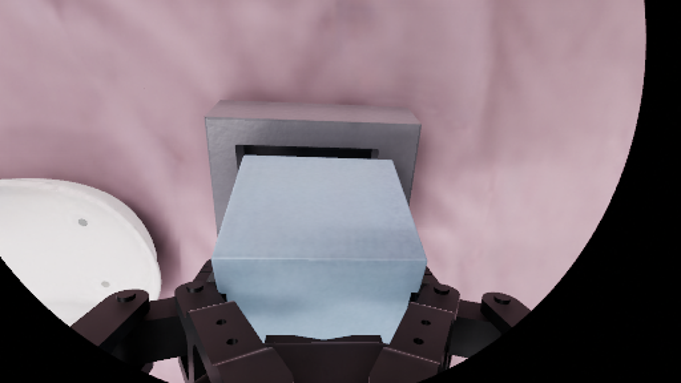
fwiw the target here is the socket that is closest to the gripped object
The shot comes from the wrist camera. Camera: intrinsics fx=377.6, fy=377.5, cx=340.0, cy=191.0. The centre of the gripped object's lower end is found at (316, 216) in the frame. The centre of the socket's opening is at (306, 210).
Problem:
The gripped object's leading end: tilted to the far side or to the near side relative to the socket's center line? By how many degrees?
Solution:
7° to the near side
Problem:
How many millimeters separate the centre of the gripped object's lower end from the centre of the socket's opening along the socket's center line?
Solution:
6 mm
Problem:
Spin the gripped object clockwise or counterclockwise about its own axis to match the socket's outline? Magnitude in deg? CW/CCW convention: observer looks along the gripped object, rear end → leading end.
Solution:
1° counterclockwise
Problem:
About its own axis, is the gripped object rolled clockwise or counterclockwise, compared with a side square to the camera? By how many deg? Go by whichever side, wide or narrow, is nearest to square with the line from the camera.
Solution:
3° clockwise
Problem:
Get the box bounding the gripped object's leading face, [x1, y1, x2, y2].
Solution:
[243, 154, 392, 265]
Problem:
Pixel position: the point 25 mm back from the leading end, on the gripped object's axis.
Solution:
(317, 249)
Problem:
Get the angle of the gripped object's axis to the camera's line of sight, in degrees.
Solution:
38
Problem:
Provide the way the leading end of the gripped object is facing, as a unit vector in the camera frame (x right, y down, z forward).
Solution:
[-0.06, -0.56, 0.83]
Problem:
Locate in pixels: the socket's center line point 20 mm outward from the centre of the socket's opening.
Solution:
(306, 230)
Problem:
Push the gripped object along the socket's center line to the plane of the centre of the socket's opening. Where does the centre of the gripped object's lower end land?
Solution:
(316, 210)
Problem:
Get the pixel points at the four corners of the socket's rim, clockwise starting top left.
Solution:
(234, 144), (378, 148), (366, 264), (243, 263)
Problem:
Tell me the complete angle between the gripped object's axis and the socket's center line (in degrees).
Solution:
7
